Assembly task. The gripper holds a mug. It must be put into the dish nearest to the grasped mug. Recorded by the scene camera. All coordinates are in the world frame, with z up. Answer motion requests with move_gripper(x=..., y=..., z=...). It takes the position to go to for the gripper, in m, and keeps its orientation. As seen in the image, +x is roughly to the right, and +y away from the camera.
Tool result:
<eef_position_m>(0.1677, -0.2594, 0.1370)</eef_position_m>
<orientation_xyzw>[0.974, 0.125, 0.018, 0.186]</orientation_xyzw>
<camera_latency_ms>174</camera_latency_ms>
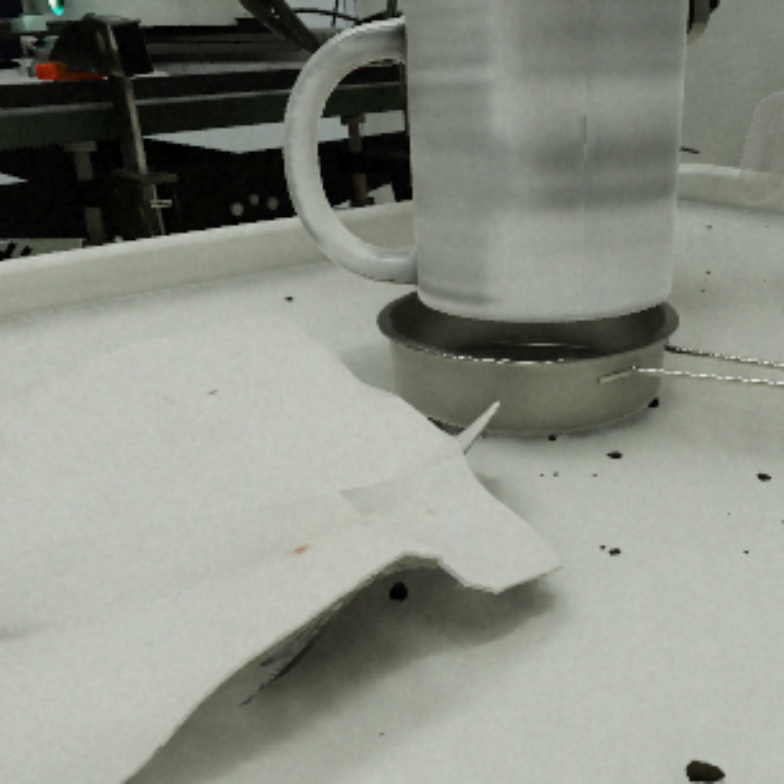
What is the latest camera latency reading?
174 ms
